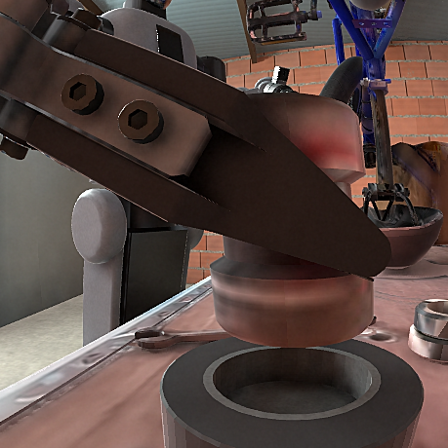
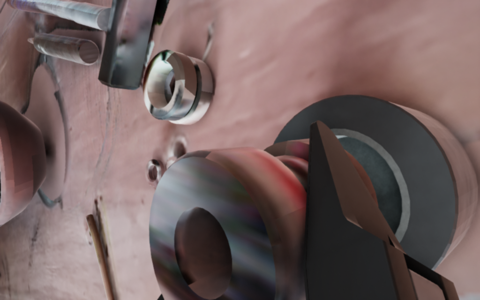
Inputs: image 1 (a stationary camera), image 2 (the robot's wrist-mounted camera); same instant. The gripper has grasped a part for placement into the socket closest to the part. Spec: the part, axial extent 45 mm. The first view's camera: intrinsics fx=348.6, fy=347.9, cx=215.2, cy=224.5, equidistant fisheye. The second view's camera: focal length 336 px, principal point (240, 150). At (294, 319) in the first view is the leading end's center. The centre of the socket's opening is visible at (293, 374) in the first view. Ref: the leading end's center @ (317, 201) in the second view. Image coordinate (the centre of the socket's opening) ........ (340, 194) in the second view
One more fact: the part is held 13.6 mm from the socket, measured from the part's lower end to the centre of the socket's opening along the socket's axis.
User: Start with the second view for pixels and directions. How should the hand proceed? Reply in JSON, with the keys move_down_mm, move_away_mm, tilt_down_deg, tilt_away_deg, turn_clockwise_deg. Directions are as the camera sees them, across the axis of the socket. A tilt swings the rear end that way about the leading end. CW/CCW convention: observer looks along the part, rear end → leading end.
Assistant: {"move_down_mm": -0.3, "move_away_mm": -0.3, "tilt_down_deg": 0, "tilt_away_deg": 1, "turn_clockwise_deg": 0}
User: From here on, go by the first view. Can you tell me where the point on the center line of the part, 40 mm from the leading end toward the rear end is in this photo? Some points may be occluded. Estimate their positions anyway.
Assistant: (294, 135)
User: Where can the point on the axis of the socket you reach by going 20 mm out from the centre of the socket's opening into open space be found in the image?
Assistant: (297, 292)
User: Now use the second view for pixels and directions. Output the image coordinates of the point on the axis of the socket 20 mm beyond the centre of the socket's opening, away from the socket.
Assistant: (306, 202)
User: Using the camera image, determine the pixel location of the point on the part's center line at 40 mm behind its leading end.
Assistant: (213, 226)
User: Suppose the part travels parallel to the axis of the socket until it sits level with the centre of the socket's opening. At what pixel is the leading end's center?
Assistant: (340, 196)
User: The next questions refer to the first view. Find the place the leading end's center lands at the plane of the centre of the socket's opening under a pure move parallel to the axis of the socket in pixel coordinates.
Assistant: (291, 374)
